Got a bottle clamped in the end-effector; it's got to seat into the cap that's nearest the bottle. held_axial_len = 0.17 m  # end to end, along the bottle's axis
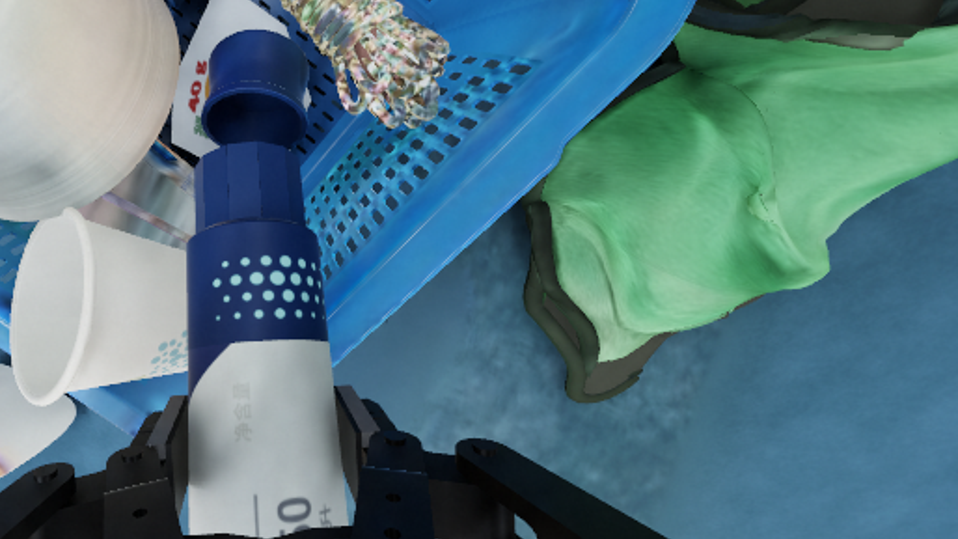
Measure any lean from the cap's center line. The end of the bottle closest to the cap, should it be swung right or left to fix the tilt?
It should be swung right.
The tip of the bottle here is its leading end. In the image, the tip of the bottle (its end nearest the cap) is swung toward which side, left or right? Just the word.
left
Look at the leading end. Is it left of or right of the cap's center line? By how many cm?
0.11 cm left
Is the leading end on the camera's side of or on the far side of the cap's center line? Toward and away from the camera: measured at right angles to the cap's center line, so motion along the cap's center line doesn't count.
Camera's side
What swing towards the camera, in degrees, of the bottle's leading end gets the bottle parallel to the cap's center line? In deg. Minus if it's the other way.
-2.7
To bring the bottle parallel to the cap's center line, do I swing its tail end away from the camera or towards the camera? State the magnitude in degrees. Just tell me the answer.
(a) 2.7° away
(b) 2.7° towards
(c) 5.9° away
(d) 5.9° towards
b
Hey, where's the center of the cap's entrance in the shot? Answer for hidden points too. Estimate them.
[254, 126]
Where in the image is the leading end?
[247, 170]
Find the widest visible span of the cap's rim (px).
96
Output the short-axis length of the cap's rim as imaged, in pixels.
61
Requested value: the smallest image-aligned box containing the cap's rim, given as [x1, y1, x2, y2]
[206, 92, 302, 154]
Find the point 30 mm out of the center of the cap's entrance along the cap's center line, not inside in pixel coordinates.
[249, 185]
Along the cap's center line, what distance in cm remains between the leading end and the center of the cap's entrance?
3.11 cm
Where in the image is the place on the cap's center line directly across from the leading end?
[248, 187]
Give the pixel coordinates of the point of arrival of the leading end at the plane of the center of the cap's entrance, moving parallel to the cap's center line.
[253, 105]
